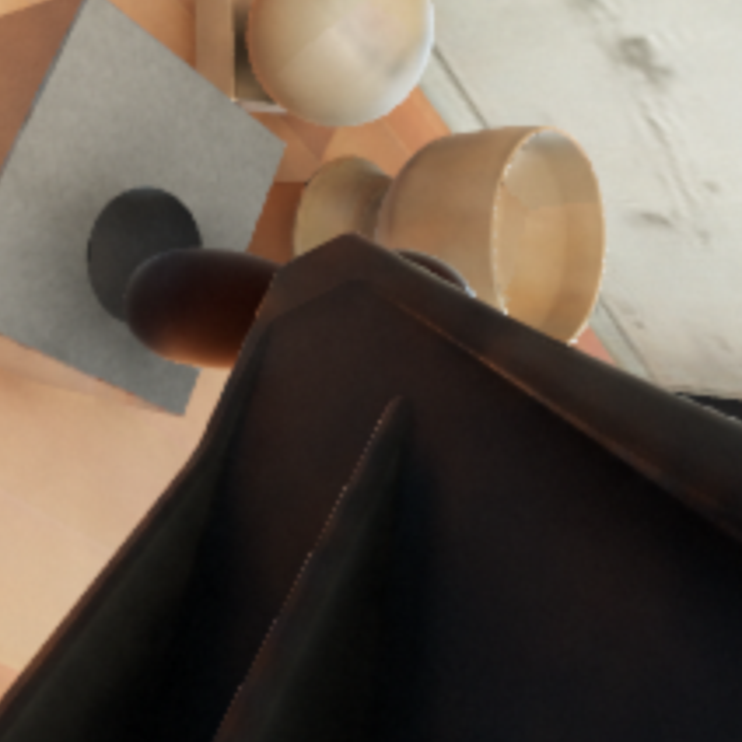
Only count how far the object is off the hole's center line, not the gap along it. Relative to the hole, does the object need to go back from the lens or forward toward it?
Forward toward the lens, 2.4 mm.
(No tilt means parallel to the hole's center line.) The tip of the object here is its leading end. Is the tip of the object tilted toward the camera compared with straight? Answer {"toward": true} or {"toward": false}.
{"toward": false}
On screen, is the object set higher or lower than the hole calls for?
lower
